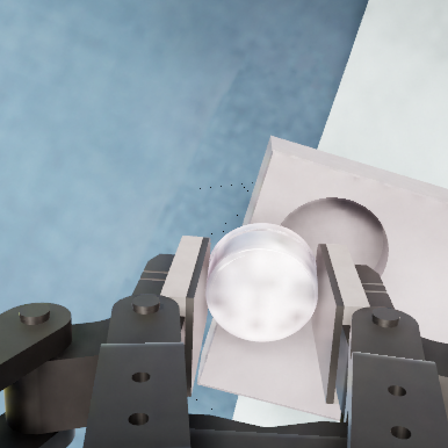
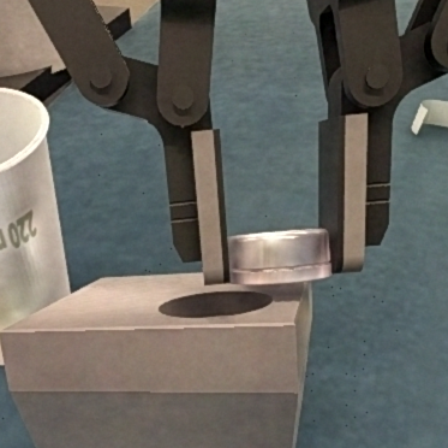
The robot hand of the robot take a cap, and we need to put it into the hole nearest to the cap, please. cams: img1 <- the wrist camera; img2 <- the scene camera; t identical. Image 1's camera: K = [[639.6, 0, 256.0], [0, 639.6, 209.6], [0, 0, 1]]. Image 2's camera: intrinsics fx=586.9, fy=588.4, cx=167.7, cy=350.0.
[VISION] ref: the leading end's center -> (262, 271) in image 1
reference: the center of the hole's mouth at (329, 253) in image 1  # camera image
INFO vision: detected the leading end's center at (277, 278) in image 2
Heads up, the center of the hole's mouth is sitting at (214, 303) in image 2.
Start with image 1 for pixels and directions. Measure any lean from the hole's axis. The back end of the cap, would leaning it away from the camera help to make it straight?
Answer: No
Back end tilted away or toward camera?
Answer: away
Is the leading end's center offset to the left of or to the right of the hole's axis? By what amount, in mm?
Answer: 17.9 mm left
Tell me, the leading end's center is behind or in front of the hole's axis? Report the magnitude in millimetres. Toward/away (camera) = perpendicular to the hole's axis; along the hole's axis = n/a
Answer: 0.6 mm behind
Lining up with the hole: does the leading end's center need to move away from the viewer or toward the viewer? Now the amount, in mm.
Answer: 0.6 mm toward
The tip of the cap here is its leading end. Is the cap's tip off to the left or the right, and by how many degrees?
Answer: The right, 2°
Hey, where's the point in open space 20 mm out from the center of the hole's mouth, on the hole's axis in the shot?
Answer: (339, 287)
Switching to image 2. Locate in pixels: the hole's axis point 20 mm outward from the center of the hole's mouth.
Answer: (208, 226)
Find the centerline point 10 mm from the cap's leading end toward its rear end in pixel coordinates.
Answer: (275, 241)
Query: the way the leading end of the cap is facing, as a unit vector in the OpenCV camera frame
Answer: [0.09, 0.98, 0.19]
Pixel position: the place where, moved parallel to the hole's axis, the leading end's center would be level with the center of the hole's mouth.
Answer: (278, 294)
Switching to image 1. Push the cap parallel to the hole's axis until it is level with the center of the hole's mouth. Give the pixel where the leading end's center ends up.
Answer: (262, 265)
